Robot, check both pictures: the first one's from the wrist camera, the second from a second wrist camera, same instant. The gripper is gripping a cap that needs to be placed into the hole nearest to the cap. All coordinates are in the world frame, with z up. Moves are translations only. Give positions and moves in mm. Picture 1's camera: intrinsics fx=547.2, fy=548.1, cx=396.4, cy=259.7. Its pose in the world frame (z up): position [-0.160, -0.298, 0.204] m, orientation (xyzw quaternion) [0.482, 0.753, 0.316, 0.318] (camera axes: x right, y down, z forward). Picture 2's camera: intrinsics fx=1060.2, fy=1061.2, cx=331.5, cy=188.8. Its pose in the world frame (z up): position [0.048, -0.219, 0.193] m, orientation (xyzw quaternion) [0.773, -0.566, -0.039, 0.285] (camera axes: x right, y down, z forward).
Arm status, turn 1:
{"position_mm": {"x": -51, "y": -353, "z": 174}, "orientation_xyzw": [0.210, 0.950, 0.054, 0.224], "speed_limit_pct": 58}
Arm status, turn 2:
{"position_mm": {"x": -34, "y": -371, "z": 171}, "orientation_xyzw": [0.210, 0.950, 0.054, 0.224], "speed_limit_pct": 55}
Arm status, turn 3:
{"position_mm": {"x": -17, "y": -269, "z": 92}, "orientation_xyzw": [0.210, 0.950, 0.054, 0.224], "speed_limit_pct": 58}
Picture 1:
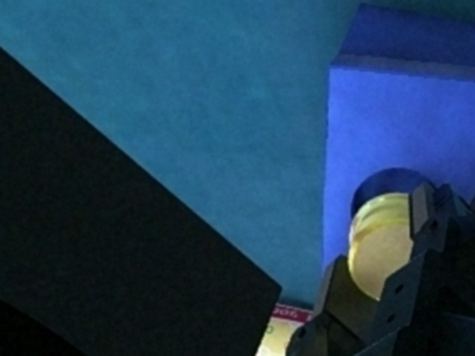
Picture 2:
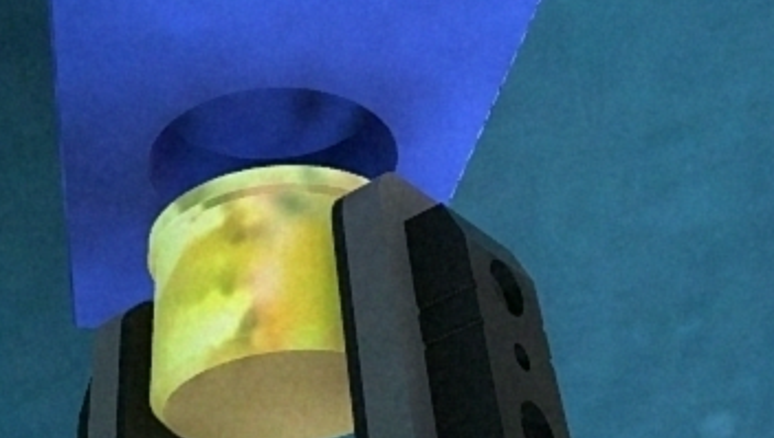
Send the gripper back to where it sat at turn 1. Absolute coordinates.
{"x": -51, "y": -353, "z": 174}
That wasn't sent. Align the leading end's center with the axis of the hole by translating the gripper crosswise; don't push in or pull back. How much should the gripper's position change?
{"x": -3, "y": -1, "z": -2}
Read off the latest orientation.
[0.210, 0.950, 0.054, 0.224]
